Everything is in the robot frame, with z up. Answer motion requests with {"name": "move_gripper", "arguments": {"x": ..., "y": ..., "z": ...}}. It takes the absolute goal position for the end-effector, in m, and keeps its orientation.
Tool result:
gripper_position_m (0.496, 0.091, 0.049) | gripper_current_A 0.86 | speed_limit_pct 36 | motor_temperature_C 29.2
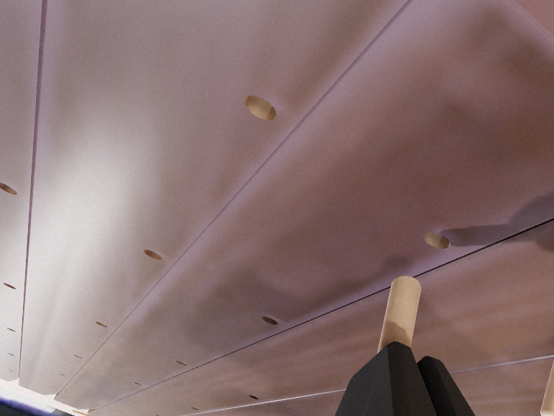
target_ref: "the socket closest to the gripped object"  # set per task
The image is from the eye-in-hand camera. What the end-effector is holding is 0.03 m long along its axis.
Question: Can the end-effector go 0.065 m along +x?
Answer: {"name": "move_gripper", "arguments": {"x": 0.561, "y": 0.091, "z": 0.049}}

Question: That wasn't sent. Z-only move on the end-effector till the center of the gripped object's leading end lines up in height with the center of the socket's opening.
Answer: {"name": "move_gripper", "arguments": {"x": 0.496, "y": 0.091, "z": 0.040}}
